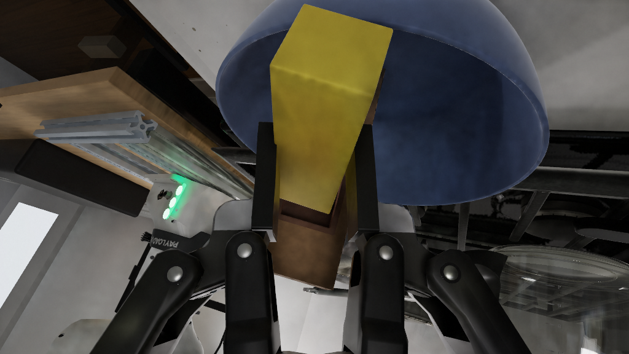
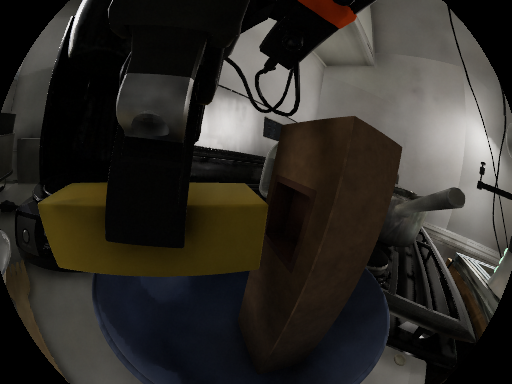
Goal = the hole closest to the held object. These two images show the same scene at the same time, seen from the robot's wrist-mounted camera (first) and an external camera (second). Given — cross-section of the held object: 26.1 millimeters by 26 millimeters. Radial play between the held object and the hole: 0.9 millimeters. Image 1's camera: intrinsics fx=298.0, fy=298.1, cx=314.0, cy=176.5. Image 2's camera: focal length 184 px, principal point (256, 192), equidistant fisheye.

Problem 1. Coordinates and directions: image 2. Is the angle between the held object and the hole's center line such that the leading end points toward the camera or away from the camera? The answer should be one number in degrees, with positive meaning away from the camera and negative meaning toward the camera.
-0.8
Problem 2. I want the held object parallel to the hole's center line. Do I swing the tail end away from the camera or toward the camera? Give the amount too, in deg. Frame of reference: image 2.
Toward, 0.8 degrees
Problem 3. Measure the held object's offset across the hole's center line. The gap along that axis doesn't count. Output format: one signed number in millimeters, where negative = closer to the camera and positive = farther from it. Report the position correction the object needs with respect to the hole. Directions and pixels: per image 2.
1
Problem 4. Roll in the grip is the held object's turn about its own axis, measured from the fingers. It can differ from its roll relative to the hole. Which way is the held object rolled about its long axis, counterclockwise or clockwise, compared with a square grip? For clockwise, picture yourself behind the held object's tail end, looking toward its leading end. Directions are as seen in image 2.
Clockwise
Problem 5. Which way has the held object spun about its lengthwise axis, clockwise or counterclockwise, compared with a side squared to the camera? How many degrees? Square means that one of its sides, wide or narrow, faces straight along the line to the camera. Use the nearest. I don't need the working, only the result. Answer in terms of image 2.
Clockwise, 27.8 degrees
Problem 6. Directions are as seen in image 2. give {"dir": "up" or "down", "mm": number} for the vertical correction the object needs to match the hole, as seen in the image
{"dir": "up", "mm": 3}
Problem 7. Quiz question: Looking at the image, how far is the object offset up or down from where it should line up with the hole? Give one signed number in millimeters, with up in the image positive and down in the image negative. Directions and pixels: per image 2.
-3 mm
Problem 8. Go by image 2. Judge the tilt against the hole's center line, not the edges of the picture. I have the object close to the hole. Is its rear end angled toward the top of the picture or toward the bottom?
Bottom
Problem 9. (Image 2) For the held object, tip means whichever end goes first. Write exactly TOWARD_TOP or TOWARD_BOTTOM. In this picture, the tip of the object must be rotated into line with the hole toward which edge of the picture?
TOWARD_BOTTOM
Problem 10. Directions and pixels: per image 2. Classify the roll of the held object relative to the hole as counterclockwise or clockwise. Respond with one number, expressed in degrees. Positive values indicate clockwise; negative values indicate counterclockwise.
2.7
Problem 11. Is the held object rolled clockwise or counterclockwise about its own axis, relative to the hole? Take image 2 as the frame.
Clockwise
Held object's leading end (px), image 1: (311, 182)
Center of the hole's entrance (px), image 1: (311, 196)
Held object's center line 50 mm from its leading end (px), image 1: (322, 119)
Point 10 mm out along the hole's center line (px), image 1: (313, 190)
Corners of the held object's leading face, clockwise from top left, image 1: (295, 153), (343, 169), (329, 214), (277, 197)
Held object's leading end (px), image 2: (251, 223)
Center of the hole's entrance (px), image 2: (283, 219)
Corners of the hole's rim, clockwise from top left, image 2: (277, 181), (310, 197), (290, 264), (265, 233)
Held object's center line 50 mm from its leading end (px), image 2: (123, 225)
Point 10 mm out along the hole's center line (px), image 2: (262, 217)
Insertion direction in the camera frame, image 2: [0.93, 0.12, 0.35]
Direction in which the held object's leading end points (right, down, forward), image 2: [0.94, 0.00, 0.35]
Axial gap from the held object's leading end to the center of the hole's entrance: 15 mm
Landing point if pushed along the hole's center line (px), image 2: (284, 225)
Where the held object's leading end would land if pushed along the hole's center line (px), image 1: (309, 191)
